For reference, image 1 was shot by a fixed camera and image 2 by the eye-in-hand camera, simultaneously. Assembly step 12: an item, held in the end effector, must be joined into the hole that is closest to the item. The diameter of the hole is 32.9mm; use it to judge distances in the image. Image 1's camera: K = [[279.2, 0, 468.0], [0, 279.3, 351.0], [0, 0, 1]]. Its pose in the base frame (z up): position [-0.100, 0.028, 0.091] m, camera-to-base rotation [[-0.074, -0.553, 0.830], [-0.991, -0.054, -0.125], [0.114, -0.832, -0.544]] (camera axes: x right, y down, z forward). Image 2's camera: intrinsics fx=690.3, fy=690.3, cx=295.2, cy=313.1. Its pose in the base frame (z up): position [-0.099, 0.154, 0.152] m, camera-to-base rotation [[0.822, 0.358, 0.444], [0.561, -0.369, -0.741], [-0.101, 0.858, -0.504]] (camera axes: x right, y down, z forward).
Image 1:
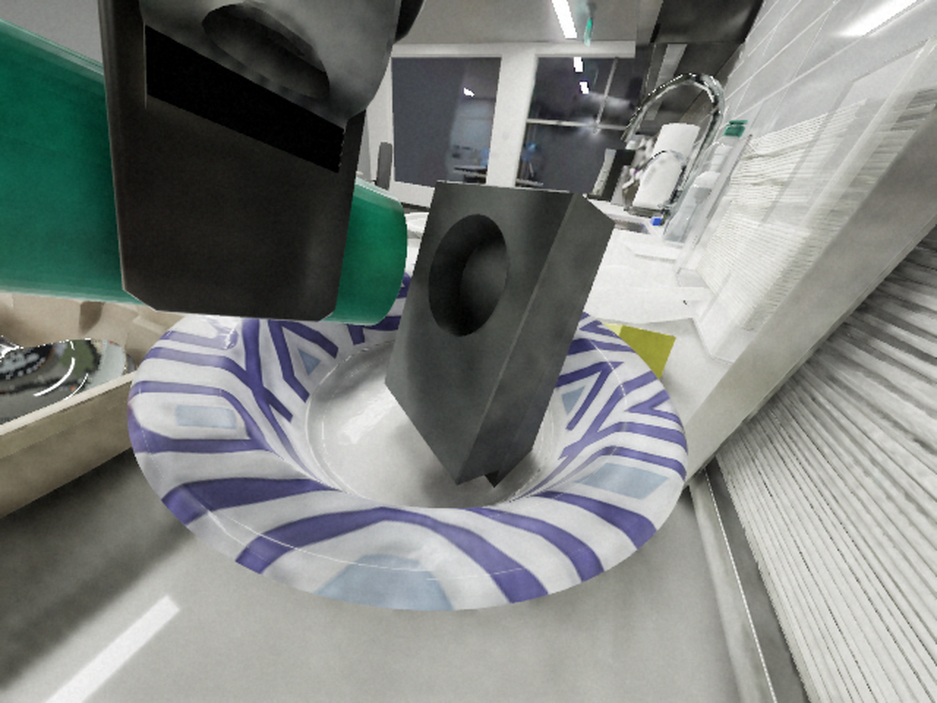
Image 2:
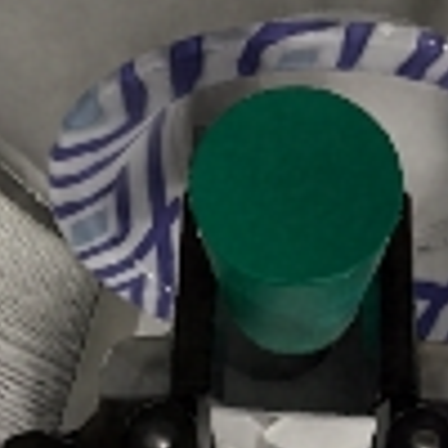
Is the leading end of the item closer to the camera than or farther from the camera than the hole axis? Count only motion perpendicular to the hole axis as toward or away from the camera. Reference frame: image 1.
farther

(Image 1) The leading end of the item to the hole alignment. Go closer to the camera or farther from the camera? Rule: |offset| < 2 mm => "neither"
closer

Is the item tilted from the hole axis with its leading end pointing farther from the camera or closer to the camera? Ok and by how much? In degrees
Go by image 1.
1.0 degrees farther

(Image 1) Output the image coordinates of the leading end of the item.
(375, 261)

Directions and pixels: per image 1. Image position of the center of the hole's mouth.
(461, 277)

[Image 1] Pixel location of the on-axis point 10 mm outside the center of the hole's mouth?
(430, 268)

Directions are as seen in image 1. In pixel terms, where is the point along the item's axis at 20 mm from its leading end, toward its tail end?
(271, 235)

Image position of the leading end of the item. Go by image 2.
(292, 288)

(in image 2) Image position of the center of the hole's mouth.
(274, 317)

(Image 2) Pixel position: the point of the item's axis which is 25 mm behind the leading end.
(295, 254)

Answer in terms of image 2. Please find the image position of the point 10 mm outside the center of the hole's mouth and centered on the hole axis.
(274, 308)

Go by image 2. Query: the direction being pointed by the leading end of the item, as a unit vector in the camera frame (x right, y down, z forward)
[-0.02, 0.21, 0.98]

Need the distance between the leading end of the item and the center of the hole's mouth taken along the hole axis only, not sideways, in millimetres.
22.4

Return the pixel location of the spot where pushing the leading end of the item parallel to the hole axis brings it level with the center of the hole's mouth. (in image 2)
(289, 310)

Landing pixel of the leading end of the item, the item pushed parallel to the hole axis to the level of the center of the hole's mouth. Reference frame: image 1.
(451, 280)
